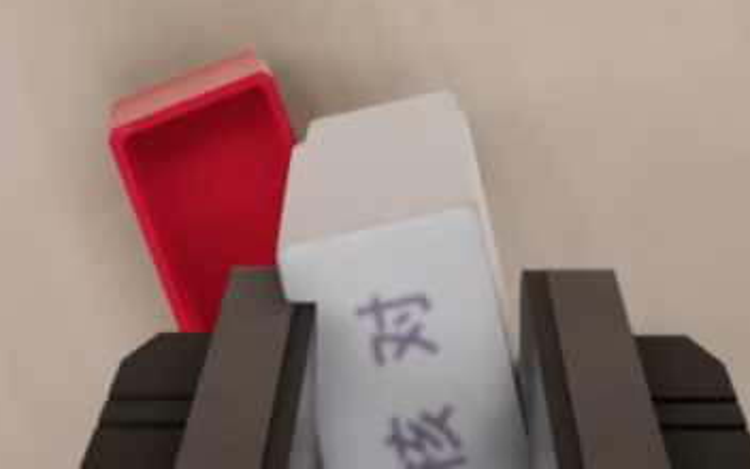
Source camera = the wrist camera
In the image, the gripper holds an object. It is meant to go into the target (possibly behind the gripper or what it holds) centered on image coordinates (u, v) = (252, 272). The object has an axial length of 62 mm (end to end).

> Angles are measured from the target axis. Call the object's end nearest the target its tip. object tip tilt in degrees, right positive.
7.2
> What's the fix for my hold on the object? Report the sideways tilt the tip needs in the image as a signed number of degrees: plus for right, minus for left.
-7.2°
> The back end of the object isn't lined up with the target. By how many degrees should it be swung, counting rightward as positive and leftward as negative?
+7.2°
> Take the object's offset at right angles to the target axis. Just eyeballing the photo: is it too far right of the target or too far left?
It's too far right.
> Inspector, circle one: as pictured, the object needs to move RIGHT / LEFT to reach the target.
Left
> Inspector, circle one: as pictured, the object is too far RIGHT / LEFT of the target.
Right
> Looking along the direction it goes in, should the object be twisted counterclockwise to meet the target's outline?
Yes.
